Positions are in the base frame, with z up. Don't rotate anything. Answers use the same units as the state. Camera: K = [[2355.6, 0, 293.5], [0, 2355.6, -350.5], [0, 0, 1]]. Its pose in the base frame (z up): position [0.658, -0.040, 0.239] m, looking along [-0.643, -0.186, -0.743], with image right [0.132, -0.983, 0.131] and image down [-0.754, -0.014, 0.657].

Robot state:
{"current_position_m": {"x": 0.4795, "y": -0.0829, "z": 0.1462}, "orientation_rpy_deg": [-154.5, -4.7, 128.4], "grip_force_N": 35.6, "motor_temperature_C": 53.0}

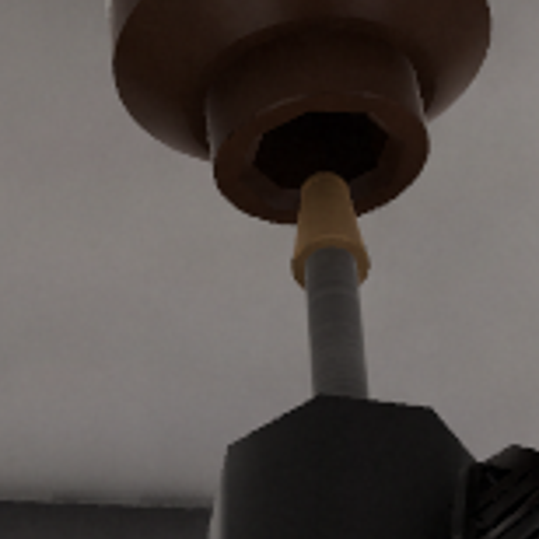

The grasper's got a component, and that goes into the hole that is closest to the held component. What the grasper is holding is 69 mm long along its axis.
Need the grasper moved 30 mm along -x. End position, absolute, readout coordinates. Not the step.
{"x": 0.4495, "y": -0.0829, "z": 0.1462}
